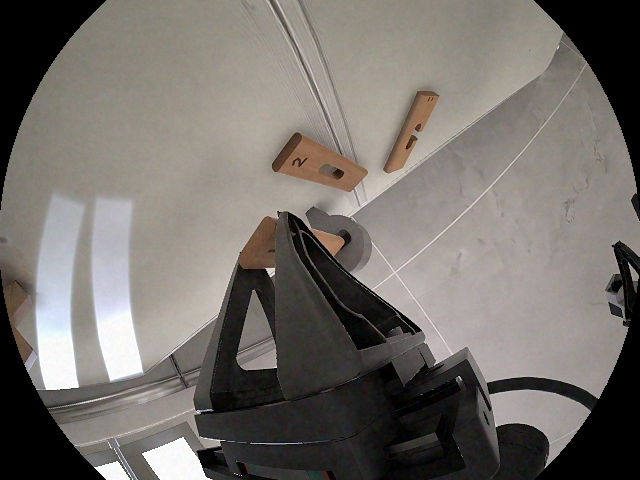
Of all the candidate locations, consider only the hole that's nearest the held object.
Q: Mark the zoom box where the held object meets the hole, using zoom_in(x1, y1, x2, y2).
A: zoom_in(240, 170, 390, 320)
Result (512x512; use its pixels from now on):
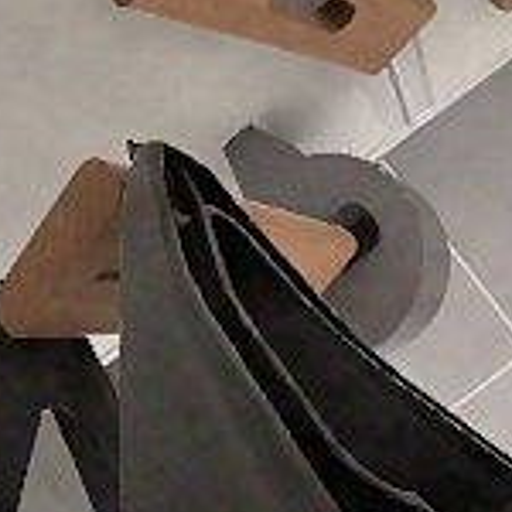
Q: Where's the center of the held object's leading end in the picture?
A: (312, 277)
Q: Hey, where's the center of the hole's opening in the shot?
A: (321, 257)
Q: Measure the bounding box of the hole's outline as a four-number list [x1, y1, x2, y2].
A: [266, 202, 380, 310]
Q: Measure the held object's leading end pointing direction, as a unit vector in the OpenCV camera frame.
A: [0.42, 0.08, 0.90]
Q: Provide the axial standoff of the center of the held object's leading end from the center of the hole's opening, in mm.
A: 8.7
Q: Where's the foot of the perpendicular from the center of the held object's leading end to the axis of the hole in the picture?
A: (308, 254)
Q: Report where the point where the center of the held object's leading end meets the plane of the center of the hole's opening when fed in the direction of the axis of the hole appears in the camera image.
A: (326, 278)
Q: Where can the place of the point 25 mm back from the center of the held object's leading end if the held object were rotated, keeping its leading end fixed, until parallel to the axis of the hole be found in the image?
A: (267, 271)
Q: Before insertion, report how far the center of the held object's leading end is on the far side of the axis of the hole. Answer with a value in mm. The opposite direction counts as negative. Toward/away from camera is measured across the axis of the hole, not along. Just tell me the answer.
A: -2.1
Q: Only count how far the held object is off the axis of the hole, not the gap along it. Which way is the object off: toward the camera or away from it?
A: Toward the camera, 2.1 mm.
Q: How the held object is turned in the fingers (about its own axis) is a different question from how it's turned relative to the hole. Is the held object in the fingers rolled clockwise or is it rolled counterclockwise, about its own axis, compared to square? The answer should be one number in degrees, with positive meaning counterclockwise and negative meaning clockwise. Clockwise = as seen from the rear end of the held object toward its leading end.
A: 13
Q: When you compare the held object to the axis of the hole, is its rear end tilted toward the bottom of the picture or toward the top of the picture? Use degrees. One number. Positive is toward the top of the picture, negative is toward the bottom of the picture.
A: -1
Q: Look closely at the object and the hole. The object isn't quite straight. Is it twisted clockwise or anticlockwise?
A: anticlockwise
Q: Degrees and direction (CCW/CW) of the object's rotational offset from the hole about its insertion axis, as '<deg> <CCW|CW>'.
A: 11 CCW
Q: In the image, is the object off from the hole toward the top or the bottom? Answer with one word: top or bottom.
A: bottom
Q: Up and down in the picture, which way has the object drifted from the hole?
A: Down
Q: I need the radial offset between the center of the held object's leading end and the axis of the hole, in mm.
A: 5.6
